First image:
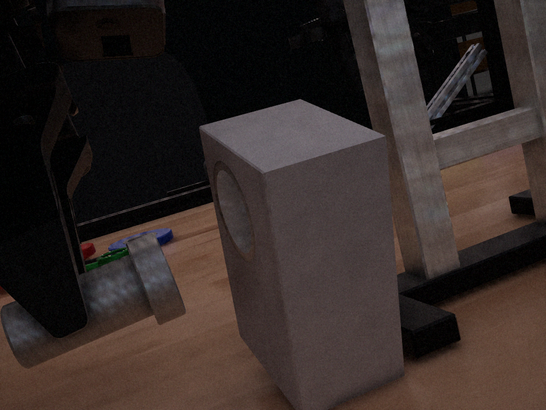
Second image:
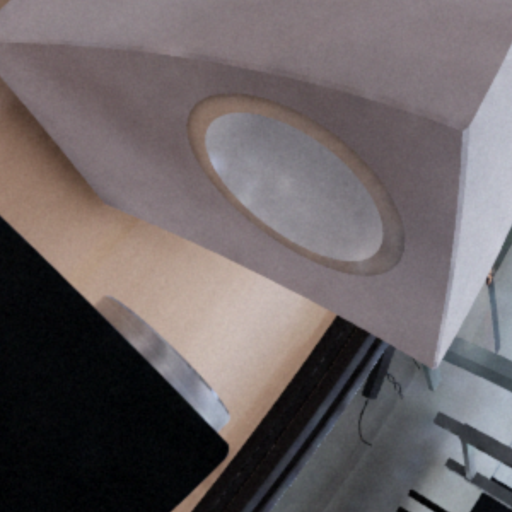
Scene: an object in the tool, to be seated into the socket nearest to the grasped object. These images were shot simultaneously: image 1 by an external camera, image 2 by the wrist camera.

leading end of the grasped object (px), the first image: (169, 272)
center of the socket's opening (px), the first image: (233, 212)
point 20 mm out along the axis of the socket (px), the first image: (181, 228)
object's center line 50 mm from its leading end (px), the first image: (25, 333)
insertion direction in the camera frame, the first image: [0.90, -0.29, 0.32]
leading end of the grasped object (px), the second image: (167, 356)
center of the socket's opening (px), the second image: (290, 191)
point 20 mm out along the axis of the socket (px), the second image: (217, 289)
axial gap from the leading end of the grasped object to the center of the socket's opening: 0.0303 m
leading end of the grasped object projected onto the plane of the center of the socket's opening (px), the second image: (266, 224)
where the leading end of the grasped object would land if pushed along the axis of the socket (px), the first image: (250, 245)
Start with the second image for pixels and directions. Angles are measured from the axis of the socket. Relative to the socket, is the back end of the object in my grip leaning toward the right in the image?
No
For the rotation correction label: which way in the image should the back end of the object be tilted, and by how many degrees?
Right, 7°
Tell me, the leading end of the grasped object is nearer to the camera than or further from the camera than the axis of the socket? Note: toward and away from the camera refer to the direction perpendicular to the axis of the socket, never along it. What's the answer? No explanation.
further
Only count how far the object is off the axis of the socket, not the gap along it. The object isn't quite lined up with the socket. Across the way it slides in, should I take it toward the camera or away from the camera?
toward
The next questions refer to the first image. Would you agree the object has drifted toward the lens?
Yes
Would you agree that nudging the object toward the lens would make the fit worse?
Yes
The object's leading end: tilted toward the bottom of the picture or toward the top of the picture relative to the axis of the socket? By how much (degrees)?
up, 4 degrees
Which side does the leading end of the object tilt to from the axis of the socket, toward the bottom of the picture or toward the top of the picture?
up
